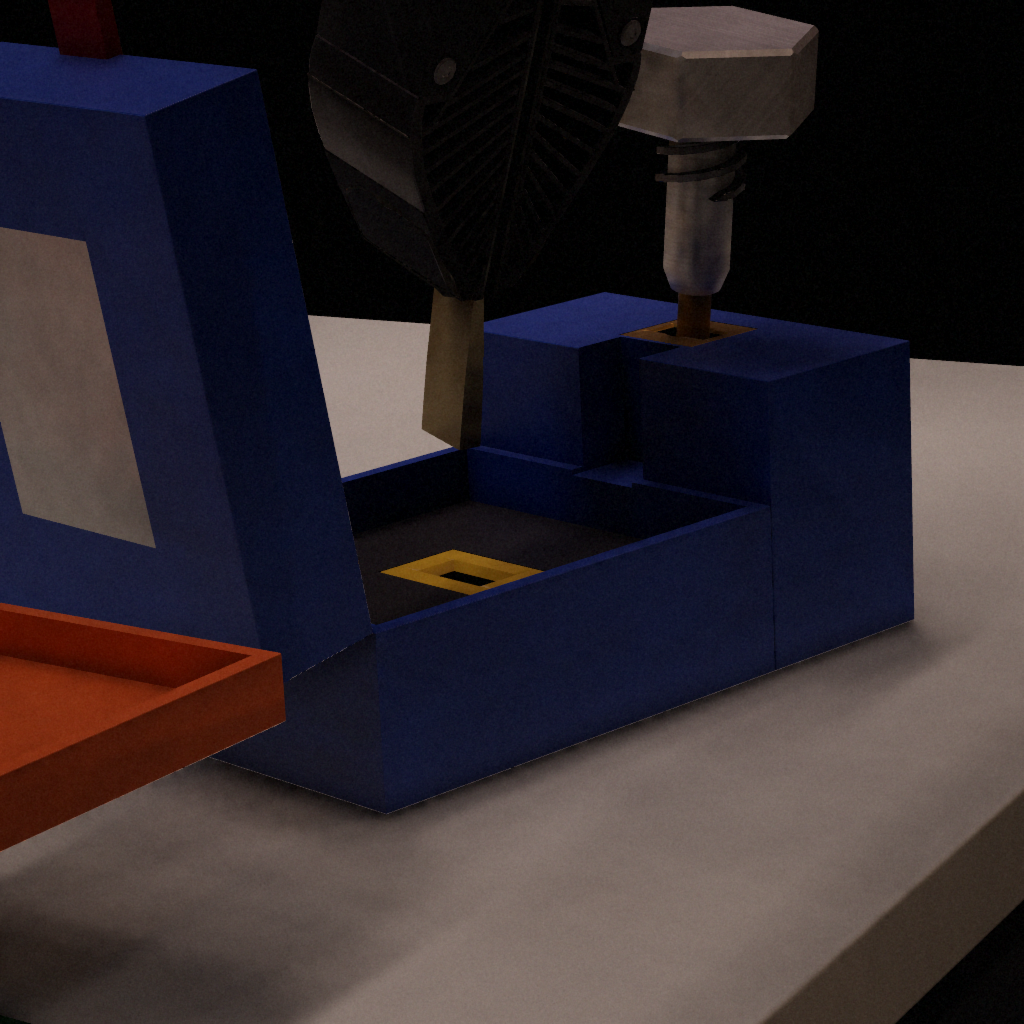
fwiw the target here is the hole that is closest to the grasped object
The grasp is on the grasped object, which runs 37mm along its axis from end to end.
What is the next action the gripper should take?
Tilt the grasped object's rear end 6° left and 7° away from the camera, pivoting on its leading end. Turn it 8° counterclockwise, as seen from its rear end. Shift the grasped object 1.5 mm right and 1.2 mm away from the camera. Then guide it straight in.

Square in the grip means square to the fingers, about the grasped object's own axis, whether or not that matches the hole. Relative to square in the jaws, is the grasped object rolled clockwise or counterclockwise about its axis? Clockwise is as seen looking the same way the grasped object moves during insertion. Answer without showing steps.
clockwise

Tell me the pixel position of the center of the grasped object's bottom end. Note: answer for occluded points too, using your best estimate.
[450, 437]

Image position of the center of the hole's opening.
[466, 572]

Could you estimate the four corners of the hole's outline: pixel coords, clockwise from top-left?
[421, 570], [454, 560], [512, 574], [479, 585]

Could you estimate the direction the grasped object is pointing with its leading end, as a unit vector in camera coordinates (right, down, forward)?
[-0.06, 0.92, 0.38]

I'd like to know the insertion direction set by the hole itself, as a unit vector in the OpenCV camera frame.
[0.05, 0.96, 0.26]

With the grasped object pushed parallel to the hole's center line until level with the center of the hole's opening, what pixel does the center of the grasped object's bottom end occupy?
[458, 575]

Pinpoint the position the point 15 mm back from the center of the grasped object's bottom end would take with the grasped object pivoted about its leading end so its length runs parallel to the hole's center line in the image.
[446, 352]
